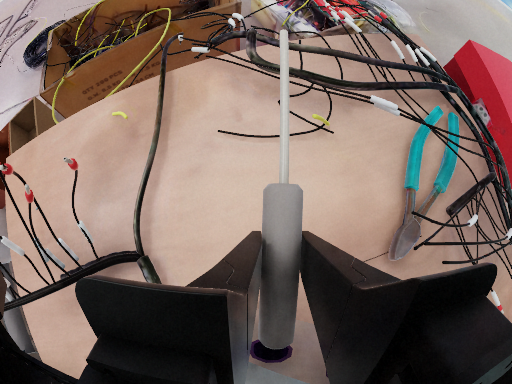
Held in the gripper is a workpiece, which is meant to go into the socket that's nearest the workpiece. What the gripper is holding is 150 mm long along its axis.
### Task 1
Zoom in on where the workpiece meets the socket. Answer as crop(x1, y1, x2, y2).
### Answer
crop(190, 204, 370, 384)
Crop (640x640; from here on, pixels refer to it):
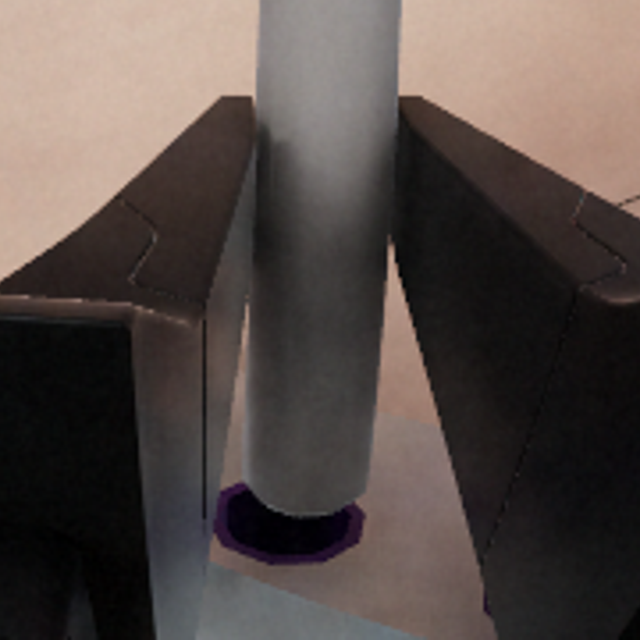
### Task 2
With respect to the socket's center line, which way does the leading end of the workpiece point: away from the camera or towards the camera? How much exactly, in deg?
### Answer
0.9° towards
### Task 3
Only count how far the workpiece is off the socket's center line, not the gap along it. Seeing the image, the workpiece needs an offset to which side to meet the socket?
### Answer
The left
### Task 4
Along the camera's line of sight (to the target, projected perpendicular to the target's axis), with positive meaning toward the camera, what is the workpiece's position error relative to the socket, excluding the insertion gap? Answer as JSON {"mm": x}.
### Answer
{"mm": 2.2}
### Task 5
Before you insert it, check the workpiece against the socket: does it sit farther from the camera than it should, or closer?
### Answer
Closer
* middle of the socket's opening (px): [285, 517]
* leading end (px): [305, 491]
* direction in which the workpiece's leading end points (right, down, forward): [-0.03, 1.00, -0.02]
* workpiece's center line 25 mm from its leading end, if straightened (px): [321, 327]
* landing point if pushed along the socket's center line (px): [301, 527]
